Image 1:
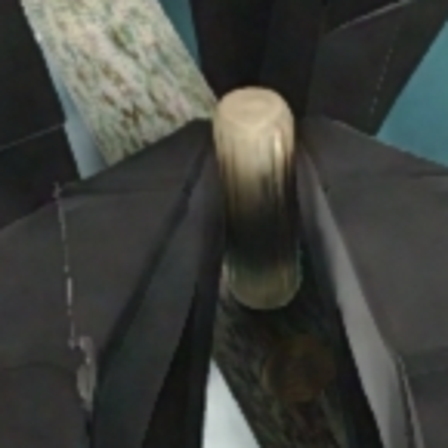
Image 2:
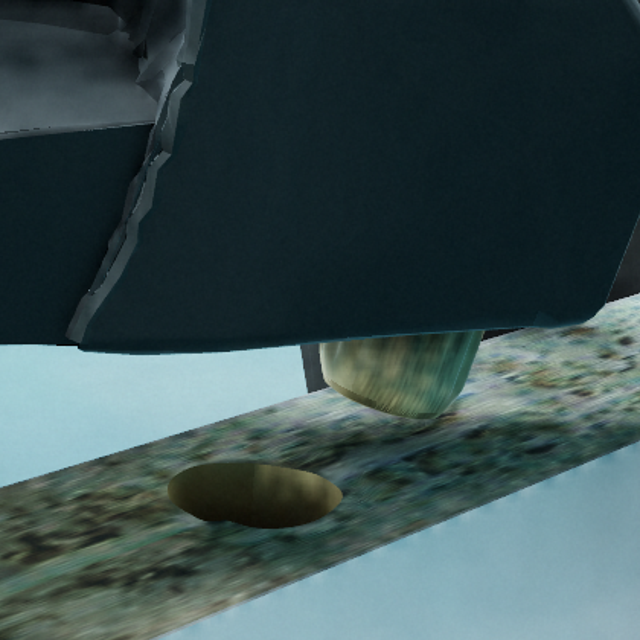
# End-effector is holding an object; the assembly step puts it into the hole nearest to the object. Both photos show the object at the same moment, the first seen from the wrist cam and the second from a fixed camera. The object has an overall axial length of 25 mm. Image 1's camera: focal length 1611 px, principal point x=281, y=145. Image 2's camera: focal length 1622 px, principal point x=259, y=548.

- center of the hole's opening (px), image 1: x=299, y=367
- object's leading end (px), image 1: x=265, y=292
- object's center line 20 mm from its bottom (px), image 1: x=254, y=141
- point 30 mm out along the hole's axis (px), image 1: x=291, y=192
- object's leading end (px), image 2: x=380, y=400
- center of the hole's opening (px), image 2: x=255, y=493
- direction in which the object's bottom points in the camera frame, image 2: [-0.29, 0.90, 0.33]
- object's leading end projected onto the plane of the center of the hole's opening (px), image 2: x=374, y=453
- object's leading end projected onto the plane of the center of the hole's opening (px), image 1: x=266, y=307

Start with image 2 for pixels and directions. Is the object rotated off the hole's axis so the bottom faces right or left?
left

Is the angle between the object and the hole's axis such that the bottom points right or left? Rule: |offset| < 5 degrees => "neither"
left

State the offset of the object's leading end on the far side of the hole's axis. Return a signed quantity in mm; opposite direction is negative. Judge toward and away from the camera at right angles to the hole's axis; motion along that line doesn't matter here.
6.3

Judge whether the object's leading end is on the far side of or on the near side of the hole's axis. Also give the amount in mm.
far side, 6.3 mm

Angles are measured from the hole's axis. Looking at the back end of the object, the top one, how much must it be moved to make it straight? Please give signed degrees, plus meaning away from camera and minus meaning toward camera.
-6.8°

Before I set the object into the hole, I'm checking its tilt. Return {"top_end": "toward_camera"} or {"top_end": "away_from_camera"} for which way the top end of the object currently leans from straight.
{"top_end": "away_from_camera"}

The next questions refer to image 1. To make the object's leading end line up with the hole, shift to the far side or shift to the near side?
near side

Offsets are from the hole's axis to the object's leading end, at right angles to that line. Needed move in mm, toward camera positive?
7.9 mm
